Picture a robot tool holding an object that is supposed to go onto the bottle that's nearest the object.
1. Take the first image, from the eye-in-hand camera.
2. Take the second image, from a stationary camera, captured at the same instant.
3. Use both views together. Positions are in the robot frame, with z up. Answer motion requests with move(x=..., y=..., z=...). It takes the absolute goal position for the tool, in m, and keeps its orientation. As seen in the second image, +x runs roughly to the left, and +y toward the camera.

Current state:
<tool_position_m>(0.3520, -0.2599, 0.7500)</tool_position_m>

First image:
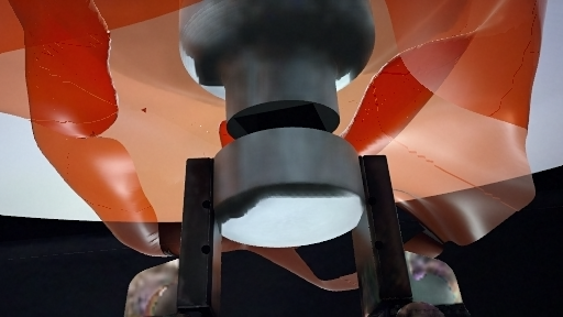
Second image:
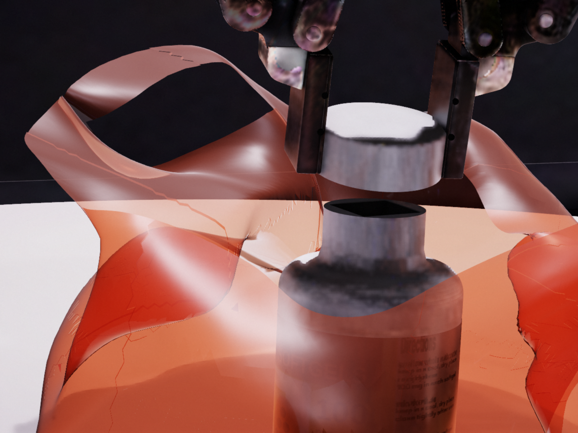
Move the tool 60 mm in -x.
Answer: move(x=0.2920, y=-0.2599, z=0.7500)
